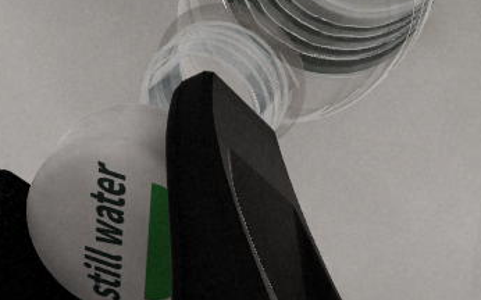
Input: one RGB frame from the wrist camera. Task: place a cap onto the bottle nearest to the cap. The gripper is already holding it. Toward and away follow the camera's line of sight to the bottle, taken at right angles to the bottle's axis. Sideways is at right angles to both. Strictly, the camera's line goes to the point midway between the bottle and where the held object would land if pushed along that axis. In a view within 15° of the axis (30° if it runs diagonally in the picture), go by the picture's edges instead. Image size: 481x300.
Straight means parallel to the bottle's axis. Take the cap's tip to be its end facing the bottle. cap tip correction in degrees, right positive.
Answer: 6

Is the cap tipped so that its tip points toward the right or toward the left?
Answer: Its tip points toward the left.

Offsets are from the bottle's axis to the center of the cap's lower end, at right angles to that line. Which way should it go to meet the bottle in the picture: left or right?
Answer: Left

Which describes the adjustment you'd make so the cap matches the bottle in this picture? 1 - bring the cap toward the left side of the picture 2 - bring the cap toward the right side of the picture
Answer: 1

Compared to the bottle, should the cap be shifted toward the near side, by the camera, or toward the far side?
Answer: Toward the far side, 5 mm.

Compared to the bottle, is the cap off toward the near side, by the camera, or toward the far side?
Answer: Toward the near side, 5 mm.

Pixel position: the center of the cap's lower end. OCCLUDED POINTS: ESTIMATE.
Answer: (145, 193)

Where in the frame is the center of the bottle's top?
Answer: (197, 111)

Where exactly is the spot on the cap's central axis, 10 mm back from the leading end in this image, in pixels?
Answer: (124, 227)

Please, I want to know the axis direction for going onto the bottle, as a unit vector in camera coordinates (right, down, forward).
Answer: [0.42, -0.35, 0.84]

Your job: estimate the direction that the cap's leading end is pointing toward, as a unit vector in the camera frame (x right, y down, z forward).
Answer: [0.32, -0.40, 0.86]

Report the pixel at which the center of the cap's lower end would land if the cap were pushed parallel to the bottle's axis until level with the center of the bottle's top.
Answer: (222, 104)

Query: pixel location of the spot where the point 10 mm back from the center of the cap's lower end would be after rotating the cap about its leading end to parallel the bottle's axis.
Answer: (118, 224)

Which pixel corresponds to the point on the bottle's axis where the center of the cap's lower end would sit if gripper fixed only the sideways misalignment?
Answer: (117, 200)

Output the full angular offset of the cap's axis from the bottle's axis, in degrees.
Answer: 6 deg
